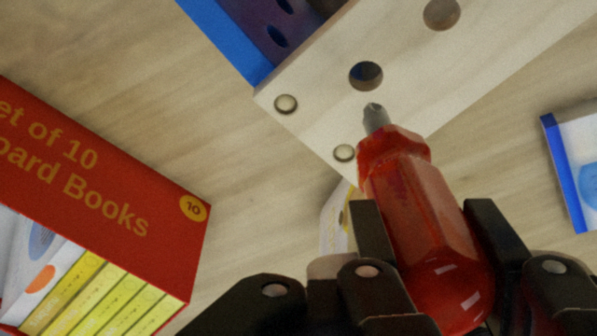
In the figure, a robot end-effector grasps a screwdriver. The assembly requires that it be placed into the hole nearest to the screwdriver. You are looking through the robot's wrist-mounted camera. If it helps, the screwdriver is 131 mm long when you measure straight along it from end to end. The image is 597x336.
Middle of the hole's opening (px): (365, 76)
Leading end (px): (370, 106)
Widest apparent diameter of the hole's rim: 35 px
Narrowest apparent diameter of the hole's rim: 30 px
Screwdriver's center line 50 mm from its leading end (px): (389, 156)
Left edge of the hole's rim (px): (348, 78)
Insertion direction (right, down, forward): [0.04, -0.60, 0.80]
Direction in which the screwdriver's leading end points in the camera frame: [-0.02, -0.41, 0.91]
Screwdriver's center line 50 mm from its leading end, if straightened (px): (378, 183)
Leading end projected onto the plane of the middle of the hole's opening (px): (368, 80)
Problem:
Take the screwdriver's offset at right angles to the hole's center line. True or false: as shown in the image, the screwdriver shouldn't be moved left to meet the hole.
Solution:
False
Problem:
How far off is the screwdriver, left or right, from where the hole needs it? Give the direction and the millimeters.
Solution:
0.7 mm right
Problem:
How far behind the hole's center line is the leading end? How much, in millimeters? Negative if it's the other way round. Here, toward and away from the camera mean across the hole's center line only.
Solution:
1.9
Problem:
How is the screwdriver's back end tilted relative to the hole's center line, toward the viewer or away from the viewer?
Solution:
Toward
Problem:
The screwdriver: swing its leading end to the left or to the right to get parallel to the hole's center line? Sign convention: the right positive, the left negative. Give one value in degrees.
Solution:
5
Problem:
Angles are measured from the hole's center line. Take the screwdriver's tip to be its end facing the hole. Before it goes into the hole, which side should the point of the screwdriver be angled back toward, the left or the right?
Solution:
It should be angled back toward the right.
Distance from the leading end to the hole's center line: 2.1 mm
